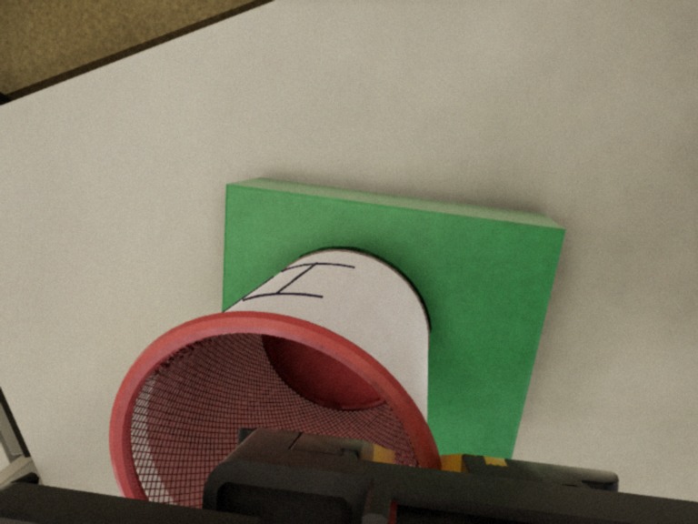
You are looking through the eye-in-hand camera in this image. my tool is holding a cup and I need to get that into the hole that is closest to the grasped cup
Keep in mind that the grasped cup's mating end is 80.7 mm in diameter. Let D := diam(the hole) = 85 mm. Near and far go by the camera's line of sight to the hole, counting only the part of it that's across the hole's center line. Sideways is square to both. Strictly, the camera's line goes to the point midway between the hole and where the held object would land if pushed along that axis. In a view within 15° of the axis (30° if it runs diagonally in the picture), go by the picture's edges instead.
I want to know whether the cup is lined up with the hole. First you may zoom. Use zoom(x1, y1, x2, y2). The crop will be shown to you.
zoom(140, 140, 500, 500)
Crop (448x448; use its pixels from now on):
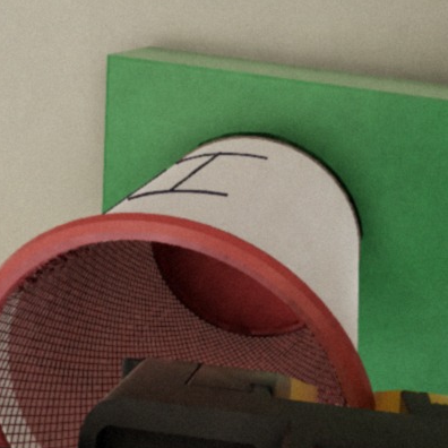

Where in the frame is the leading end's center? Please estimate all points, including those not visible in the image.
x=251, y=239

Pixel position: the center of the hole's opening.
x=253, y=237

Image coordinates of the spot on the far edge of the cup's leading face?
x=208, y=320

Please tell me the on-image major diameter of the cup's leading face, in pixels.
215 px

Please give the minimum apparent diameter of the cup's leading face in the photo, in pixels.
194 px

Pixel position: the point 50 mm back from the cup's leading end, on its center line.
x=215, y=307

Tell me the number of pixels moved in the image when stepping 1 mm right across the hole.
2.6

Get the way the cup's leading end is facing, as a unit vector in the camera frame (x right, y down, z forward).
[0.20, -0.25, 0.95]

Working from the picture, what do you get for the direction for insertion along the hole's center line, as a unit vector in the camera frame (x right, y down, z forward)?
[0.19, -0.25, 0.95]

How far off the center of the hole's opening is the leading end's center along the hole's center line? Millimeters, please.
11 mm

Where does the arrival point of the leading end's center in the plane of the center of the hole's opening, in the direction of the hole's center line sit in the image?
x=257, y=229

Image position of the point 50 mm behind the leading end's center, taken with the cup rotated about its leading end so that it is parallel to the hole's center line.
x=215, y=307

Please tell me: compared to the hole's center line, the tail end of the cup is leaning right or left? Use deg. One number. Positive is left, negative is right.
0

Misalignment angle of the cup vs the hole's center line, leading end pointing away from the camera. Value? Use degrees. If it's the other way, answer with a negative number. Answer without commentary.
0

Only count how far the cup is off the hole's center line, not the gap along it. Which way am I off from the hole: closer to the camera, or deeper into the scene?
Closer to the camera.
